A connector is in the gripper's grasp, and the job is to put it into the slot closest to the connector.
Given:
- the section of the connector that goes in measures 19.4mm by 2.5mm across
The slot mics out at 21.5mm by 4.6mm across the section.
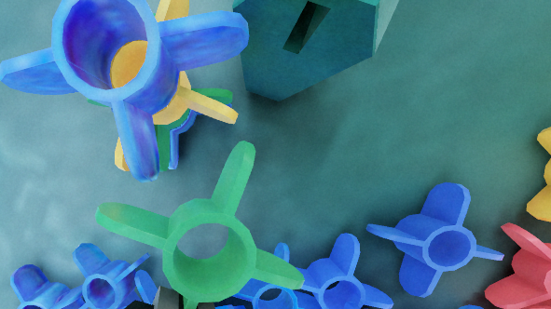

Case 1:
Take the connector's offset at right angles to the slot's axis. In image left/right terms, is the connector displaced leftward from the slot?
Yes

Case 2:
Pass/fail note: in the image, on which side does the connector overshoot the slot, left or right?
Left

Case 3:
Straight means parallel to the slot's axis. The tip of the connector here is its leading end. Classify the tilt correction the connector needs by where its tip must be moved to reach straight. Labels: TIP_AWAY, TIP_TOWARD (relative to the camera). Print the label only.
TIP_TOWARD

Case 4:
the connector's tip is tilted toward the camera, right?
no

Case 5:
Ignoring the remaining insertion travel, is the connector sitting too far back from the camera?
No.

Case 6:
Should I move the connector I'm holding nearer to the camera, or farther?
I should move it farther.
